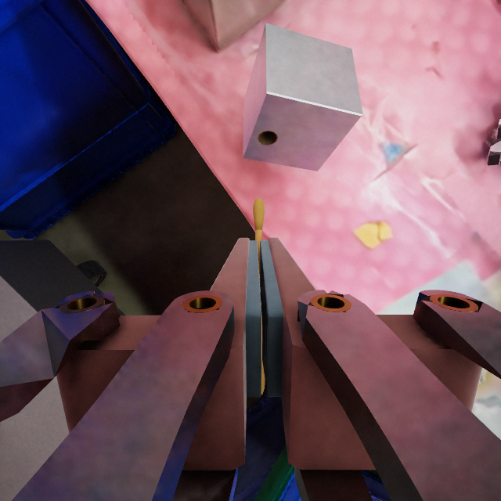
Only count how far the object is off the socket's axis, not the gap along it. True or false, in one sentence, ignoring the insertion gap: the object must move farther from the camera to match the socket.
True, it must move farther from the camera.
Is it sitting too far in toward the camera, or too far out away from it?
Too far in toward the camera
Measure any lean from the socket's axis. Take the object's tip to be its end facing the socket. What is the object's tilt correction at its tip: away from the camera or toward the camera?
The tip needs 14° away from the camera.
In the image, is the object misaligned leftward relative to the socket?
Yes
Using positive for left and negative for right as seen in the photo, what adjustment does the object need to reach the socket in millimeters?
-4 mm
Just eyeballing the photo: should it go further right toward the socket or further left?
It should go further right.
